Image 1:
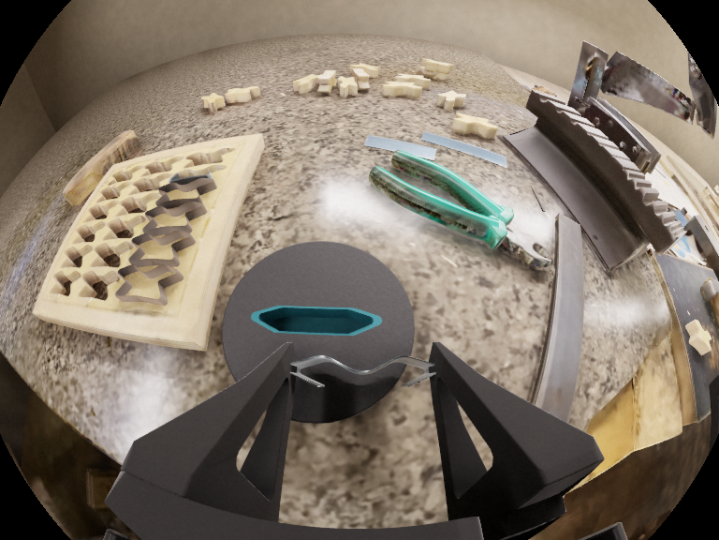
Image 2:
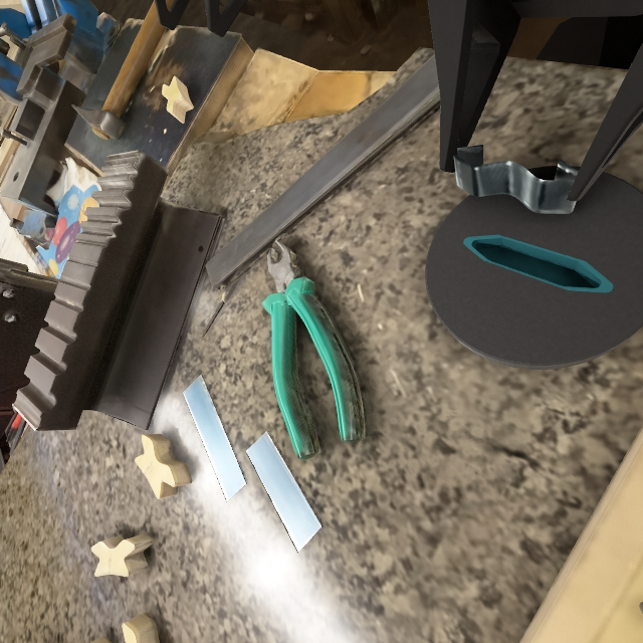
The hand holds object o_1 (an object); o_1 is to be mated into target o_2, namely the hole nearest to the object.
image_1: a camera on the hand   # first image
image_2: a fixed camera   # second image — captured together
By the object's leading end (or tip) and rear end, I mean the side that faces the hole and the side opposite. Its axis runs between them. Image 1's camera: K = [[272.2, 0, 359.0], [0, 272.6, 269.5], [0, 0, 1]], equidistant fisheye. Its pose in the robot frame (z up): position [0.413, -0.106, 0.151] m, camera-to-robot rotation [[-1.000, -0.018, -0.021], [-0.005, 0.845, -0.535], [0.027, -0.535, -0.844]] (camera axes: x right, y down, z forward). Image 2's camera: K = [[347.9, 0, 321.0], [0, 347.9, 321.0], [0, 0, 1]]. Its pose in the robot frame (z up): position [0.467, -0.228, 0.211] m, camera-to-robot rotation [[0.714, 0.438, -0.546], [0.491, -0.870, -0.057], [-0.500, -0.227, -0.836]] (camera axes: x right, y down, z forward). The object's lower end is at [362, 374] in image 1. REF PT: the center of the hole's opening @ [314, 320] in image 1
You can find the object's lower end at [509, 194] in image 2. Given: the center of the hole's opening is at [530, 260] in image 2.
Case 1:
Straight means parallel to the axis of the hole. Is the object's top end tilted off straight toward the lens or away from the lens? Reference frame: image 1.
Toward the lens, 7.9 degrees.
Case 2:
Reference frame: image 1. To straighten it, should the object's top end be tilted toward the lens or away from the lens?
Away from the lens, 7.9 degrees.
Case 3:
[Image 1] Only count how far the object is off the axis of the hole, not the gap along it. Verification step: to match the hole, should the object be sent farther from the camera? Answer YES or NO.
YES
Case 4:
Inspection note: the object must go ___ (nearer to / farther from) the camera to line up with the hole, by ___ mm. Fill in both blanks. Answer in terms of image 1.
Farther from, 33.1 mm
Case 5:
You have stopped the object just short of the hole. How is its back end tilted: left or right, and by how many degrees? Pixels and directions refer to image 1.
Left, 3.2°
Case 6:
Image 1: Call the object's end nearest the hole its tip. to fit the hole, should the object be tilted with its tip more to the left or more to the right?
left
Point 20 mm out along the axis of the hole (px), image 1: [309, 304]
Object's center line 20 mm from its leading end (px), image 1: [362, 372]
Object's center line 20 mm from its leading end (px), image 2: [512, 167]
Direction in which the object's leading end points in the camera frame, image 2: [0.40, 0.34, 0.85]
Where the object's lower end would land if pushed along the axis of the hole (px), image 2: [510, 198]
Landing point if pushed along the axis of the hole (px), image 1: [362, 375]
